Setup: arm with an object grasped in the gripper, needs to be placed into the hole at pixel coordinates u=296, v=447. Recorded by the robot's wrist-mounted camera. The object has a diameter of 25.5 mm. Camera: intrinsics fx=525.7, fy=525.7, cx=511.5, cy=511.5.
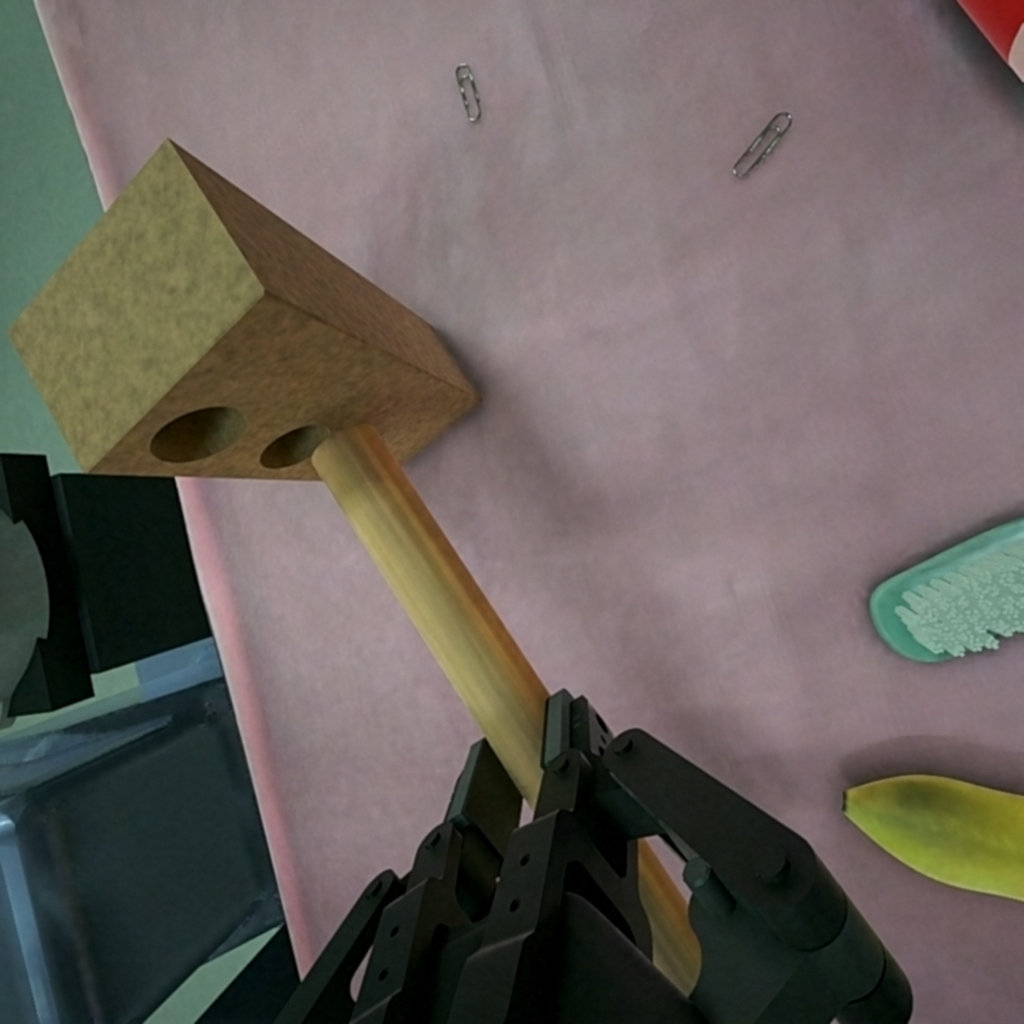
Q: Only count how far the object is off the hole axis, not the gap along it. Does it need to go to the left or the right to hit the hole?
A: left
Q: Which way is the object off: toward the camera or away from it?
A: Toward the camera, 2.4 mm.
